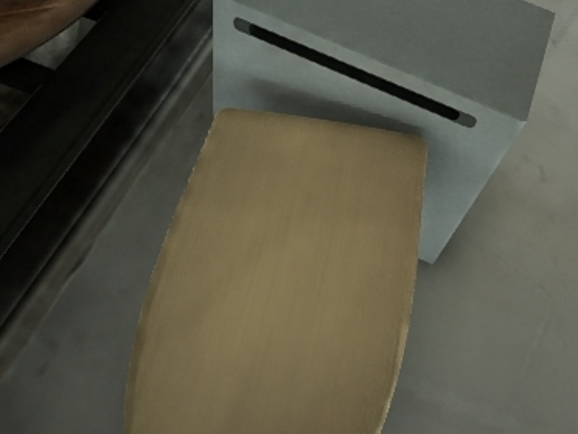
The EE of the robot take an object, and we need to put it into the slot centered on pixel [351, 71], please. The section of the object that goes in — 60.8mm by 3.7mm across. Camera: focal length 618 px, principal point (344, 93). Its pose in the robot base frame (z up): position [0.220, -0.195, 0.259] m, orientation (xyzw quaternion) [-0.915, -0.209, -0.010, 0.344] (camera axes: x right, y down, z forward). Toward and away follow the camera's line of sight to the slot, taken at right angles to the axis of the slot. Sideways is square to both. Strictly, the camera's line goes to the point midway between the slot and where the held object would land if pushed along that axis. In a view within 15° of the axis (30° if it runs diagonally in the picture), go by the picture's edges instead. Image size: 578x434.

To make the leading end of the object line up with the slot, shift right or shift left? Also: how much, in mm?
0.5 mm right
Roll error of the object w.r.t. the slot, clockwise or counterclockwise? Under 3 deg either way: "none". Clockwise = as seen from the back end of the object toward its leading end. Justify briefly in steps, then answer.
Across its leading end, its midline runs from (227, 106) to (419, 134)
Matched to the slot, that would run from (226, 98) to (417, 142)
So it's rolled about 9° counterclockwise
Answer: Counterclockwise
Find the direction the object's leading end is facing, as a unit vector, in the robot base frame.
[-0.22, 0.97, 0.09]
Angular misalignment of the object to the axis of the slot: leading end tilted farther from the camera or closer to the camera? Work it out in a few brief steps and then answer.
If it were straight, the object would be seen about 54° from end-on
It's seen about 58° from end-on
Its back end leans 58 - 54 = 4° farther from the camera, so its leading end points closer to the camera
Answer: Closer
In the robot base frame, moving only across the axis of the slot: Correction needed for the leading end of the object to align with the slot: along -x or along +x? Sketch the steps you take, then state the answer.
Move right ≈ 0.5 mm, along [0.98, 0.00, -0.17]
Move farther from the camera ≈ -15.6 mm, along [-0.17, 0.00, -0.98]
x: 0.5 × 0.98 + -15.6 × -0.17 = 3.1 mm
Answer: +x
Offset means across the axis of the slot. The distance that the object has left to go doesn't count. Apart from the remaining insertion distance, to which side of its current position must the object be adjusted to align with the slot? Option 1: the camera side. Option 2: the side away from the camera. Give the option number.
1
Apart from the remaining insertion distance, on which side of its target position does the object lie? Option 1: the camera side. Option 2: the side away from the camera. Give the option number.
2
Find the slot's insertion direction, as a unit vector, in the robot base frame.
[0.00, 1.00, 0.00]
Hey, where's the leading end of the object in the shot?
(322, 120)
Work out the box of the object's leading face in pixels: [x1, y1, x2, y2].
[226, 103, 420, 137]
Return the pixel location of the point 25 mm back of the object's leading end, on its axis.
(302, 200)
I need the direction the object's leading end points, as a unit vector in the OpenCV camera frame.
[0.18, -0.80, 0.57]
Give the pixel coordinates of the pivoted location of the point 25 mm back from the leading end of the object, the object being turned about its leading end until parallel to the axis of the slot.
(282, 189)
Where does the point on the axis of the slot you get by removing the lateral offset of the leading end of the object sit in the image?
(340, 90)
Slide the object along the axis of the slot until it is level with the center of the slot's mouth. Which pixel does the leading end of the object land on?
(332, 102)
